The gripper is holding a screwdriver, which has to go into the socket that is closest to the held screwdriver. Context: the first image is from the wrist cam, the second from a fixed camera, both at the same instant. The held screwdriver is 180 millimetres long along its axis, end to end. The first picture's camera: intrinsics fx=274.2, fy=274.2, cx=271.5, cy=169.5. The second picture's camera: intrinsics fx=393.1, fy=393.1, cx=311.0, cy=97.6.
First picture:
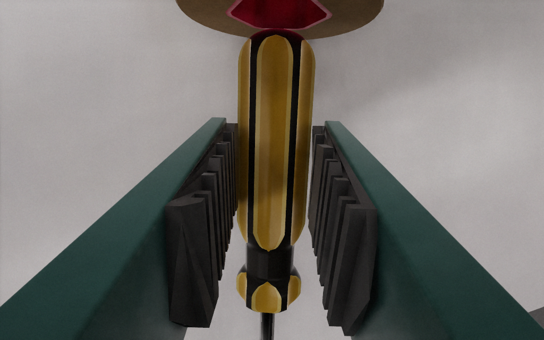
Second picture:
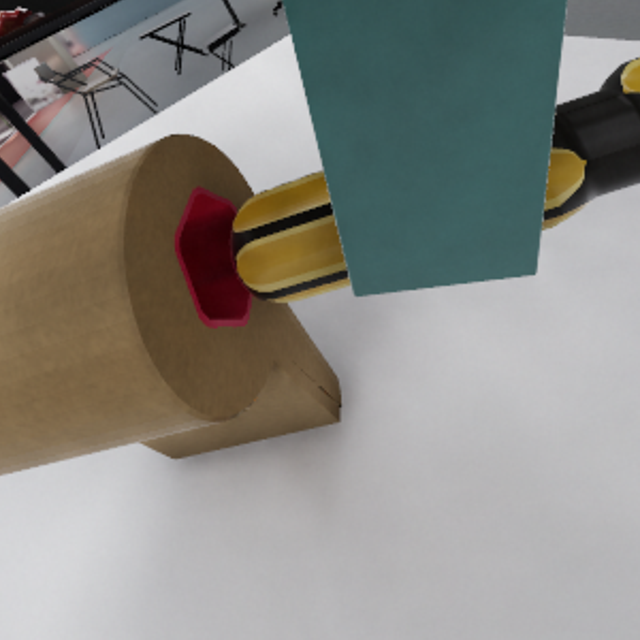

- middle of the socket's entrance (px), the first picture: (278, 14)
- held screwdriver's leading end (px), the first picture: (277, 30)
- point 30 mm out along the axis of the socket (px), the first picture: (274, 133)
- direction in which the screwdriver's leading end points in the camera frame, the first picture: [0.03, -0.98, -0.22]
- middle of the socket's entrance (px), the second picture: (221, 254)
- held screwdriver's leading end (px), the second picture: (240, 257)
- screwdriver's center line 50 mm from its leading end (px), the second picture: (504, 172)
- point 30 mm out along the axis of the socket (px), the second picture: (367, 204)
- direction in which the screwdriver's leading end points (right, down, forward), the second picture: [-0.91, 0.36, 0.20]
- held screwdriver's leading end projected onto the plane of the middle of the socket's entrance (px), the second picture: (226, 261)
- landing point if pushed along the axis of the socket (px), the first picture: (278, 17)

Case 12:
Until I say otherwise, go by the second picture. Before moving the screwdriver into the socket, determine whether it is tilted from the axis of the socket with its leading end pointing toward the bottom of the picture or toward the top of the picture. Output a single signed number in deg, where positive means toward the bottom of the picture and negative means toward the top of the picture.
-0.8

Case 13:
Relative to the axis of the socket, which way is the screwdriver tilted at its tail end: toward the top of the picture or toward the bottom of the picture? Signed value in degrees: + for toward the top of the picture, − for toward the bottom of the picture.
-0.8

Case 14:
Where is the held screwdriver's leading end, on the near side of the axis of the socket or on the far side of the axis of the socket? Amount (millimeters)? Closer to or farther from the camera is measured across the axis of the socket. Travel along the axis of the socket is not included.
far side, 1 mm

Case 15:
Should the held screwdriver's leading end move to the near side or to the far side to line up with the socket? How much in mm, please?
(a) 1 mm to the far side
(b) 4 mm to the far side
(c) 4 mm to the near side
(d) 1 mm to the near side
d

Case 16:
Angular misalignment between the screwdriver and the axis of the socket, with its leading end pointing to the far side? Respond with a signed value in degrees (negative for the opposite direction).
-0.8

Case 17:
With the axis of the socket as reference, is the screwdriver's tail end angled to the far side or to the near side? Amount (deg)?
far side, 0.8 degrees

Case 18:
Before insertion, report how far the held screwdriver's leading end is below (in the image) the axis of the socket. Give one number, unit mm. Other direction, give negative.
2

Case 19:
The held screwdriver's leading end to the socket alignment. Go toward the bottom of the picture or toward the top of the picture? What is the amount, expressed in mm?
up, 2 mm

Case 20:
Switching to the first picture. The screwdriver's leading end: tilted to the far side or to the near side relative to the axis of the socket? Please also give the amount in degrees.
near side, 1.1 degrees

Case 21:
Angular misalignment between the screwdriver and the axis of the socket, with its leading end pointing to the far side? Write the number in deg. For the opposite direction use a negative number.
-1.1
